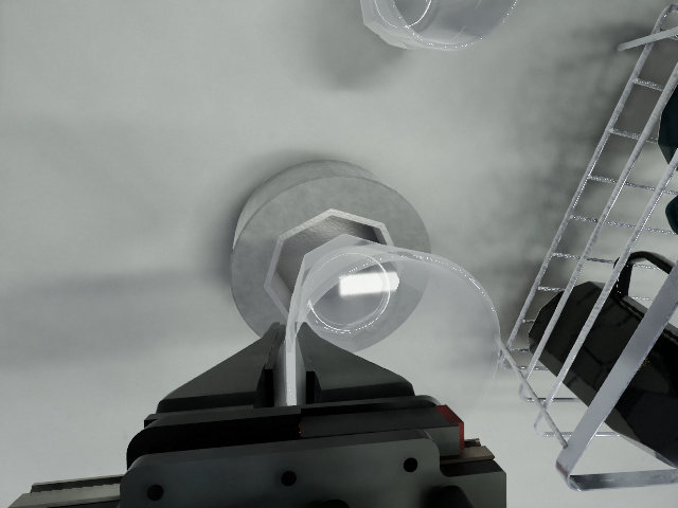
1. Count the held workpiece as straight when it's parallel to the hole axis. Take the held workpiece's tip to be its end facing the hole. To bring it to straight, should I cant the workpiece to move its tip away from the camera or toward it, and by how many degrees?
Tip toward the camera, 10°
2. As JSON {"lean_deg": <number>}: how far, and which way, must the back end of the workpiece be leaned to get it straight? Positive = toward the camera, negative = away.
{"lean_deg": -10}
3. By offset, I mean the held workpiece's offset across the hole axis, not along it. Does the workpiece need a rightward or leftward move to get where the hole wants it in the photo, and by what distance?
Leftward, 4 mm
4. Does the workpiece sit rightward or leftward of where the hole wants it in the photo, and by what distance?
Rightward, 4 mm
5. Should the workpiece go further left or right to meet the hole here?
left
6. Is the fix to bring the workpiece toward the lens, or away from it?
Toward the lens, 7 mm.
